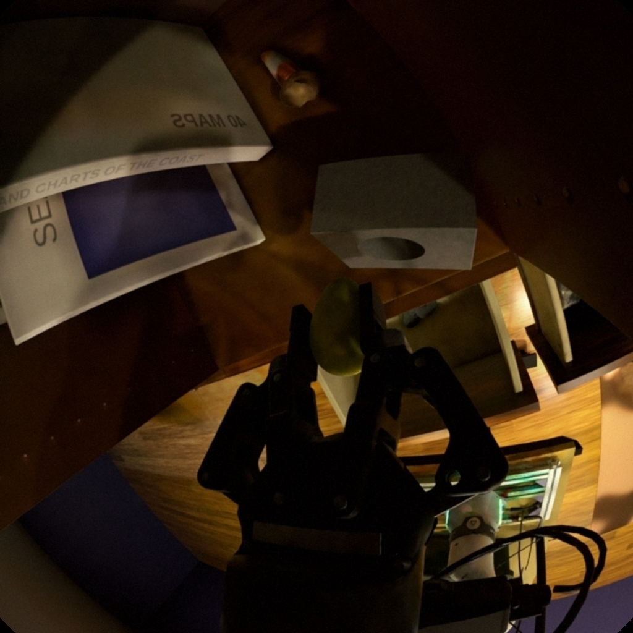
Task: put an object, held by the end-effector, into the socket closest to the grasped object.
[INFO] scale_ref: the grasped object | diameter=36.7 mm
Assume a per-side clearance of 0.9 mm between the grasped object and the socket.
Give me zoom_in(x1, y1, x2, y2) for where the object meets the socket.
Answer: zoom_in(190, 140, 490, 440)
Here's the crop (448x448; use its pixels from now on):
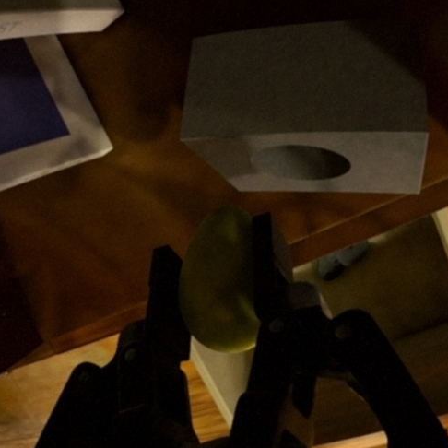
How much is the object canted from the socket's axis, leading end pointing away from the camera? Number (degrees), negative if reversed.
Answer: 2
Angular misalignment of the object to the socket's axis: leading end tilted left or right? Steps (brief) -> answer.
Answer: Leading end at (227, 205)
50 mm back along its center line: (230, 341)
If it were straight, that would be at (213, 340)
The difference has a component of 17.9 px right
At about 2.79 px/mm, that's 17.9 / 2.79 = 6.4 mm
Its tail end leans asin(6.4 / 50) = 7° that way, so its leading end points left
=> Left
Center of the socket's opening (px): (300, 164)
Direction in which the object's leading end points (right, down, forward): [-0.01, -0.99, 0.16]
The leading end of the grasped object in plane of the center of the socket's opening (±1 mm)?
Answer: No
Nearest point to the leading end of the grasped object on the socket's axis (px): (298, 212)
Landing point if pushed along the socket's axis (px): (232, 157)
